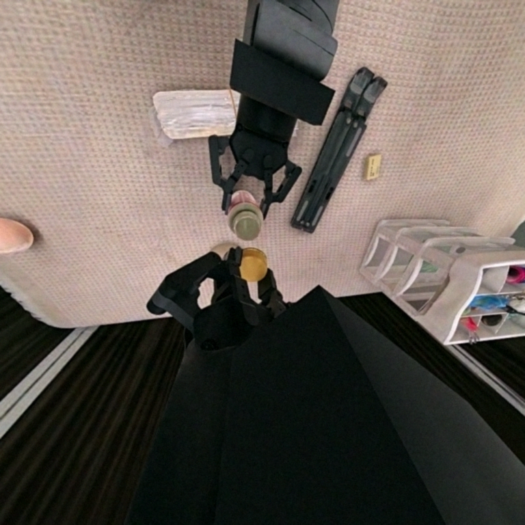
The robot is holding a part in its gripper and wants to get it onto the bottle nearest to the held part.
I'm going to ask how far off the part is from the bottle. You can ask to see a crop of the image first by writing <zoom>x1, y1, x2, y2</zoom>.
<zoom>220, 190, 330, 300</zoom>
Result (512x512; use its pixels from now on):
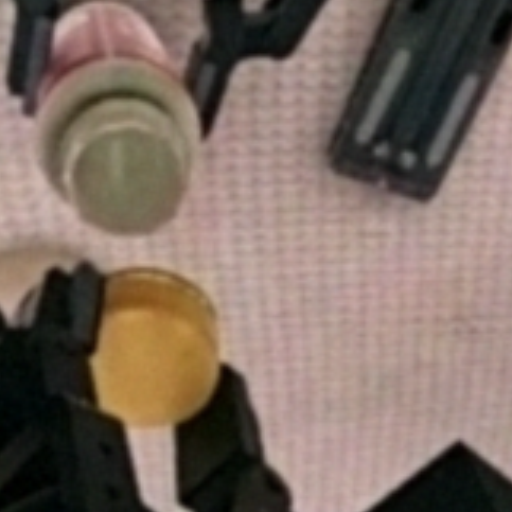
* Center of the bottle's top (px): (127, 183)
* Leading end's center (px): (145, 331)
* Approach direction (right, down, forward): [-0.13, -0.51, 0.85]
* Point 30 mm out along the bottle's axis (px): (134, 225)
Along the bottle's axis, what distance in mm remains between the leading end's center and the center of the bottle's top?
Hard to tell from this far: probably 11 to 34 mm. A closer look would help.
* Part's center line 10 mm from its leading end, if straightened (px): (148, 350)
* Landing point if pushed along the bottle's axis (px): (138, 283)
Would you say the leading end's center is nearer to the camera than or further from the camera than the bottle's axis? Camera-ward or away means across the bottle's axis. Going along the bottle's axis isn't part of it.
Further
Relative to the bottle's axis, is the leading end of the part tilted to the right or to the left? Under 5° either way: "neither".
Right
